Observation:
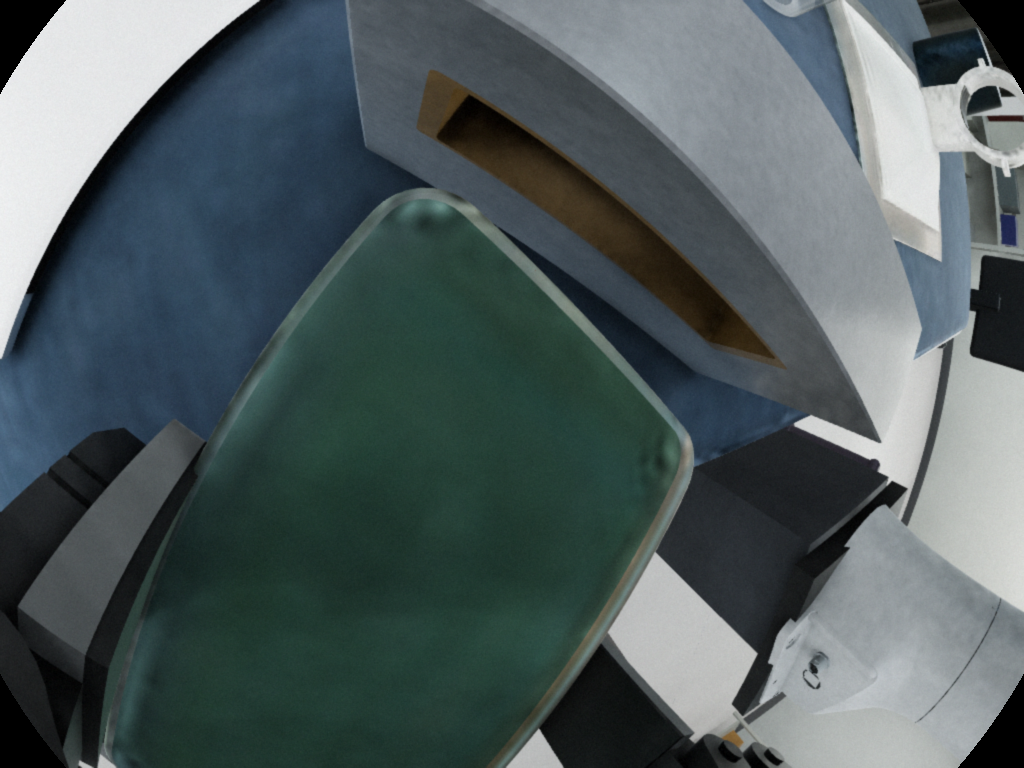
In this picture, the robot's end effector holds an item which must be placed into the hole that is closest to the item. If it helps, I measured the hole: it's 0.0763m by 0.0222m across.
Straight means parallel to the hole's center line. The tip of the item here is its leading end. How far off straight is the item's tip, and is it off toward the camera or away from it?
18°, away from the camera
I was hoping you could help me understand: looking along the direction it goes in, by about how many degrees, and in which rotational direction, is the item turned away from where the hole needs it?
6° clockwise
